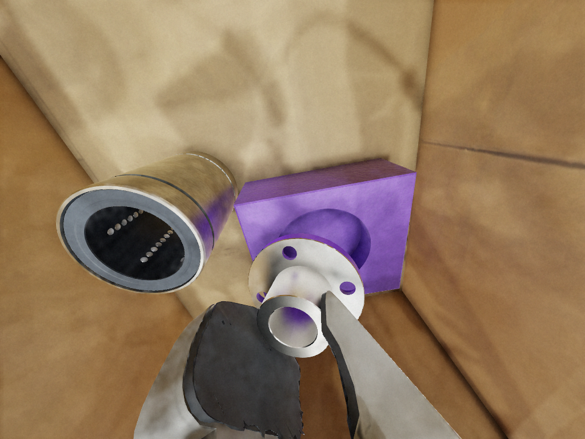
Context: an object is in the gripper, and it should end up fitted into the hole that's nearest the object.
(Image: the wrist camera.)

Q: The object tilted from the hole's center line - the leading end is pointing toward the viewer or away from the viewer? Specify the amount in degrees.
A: 15 degrees away

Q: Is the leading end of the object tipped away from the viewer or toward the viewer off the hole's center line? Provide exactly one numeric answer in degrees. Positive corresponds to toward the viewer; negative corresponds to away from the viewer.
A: -15

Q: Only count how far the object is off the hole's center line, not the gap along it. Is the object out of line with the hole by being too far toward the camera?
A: Yes

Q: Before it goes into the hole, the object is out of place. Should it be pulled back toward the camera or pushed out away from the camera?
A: Pushed out

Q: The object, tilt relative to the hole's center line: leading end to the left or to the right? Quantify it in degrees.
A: 14 degrees right

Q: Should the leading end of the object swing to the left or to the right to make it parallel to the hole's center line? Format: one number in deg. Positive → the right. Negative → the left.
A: -14
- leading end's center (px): [304, 285]
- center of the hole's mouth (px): [323, 252]
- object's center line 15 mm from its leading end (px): [298, 306]
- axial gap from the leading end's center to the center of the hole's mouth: 25.8 mm
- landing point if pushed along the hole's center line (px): [299, 252]
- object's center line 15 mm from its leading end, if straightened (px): [308, 312]
